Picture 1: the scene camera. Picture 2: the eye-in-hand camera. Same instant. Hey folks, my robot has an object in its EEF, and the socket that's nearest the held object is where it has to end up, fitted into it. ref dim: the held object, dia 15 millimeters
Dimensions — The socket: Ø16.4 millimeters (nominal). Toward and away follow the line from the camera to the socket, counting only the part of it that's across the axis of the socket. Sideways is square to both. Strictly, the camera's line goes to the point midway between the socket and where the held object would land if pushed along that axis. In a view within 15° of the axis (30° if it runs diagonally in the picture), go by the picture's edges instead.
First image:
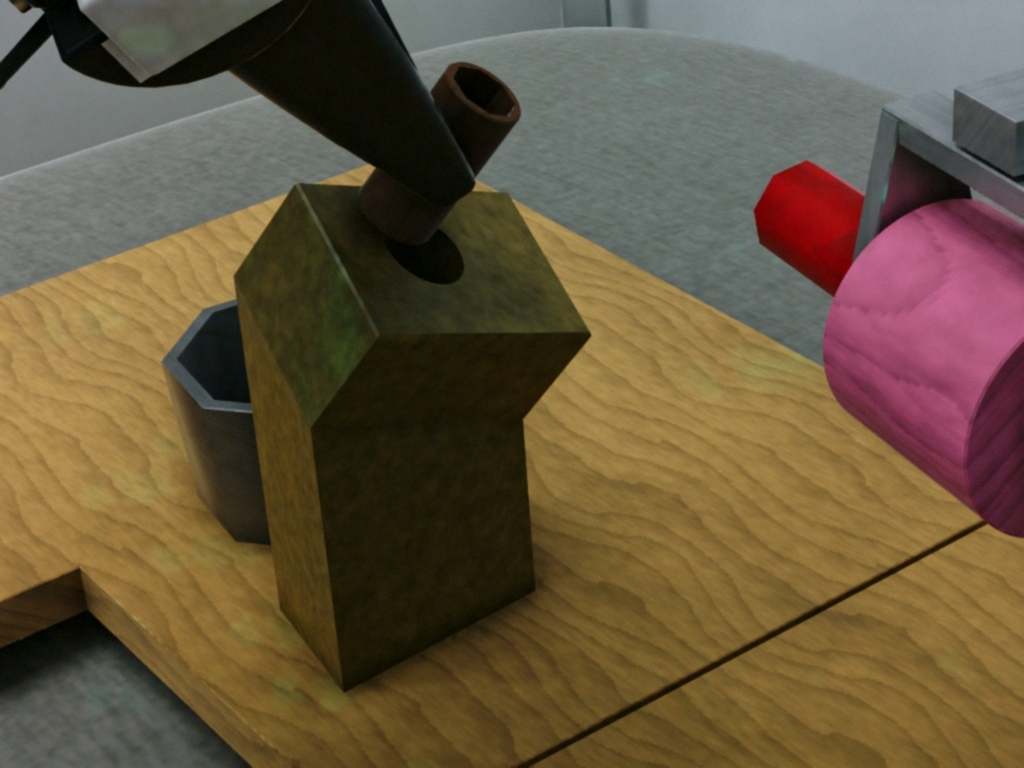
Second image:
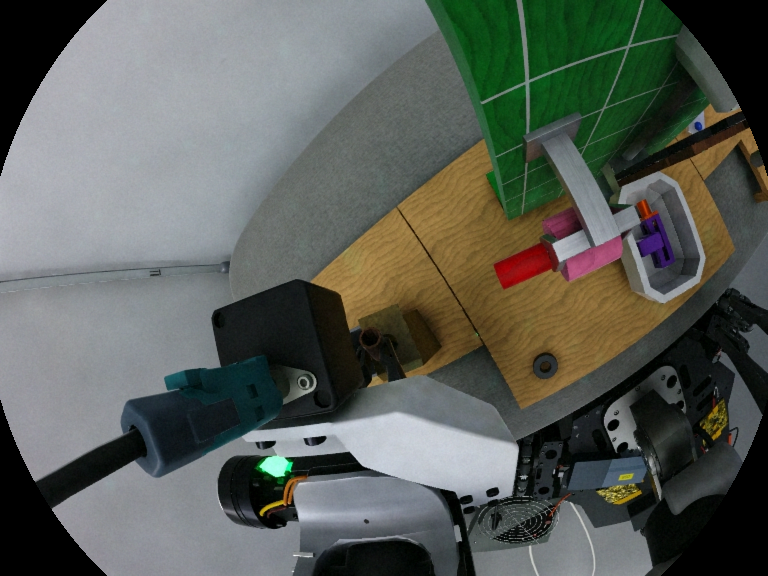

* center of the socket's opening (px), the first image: [423, 249]
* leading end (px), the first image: [394, 214]
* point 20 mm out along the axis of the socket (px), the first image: [480, 171]
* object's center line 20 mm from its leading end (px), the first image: [453, 133]
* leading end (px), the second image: [381, 351]
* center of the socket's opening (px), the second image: [386, 344]
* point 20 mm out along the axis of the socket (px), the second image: [381, 335]
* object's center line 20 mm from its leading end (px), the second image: [374, 342]
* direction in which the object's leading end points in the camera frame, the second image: [0.24, 0.52, 0.82]
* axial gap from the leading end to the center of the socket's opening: 2 mm
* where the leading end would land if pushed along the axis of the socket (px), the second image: [381, 352]
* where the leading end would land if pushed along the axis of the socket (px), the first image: [387, 223]
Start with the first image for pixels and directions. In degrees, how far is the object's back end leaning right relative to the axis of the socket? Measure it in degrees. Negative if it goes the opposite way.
1
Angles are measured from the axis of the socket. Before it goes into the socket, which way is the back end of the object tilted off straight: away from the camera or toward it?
The back end is tilted 4° away from the camera.
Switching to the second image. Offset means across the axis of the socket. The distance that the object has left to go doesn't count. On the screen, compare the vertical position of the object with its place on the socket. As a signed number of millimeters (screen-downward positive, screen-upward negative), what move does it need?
-7 mm
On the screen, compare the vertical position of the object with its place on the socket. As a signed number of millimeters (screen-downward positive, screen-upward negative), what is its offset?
+7 mm
